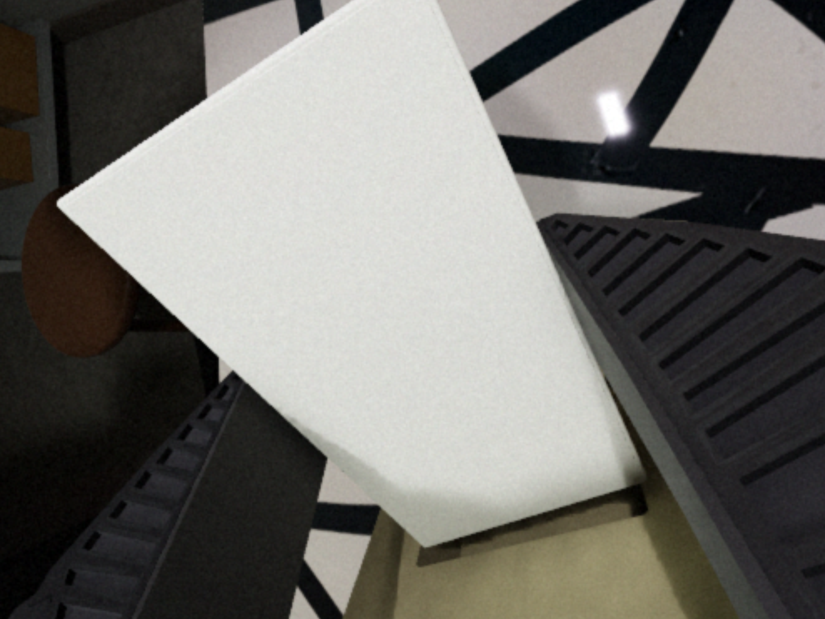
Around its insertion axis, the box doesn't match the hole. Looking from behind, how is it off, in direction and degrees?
Counter-clockwise by 7°
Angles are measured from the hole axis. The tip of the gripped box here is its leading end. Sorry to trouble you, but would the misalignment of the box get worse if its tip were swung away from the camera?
Yes
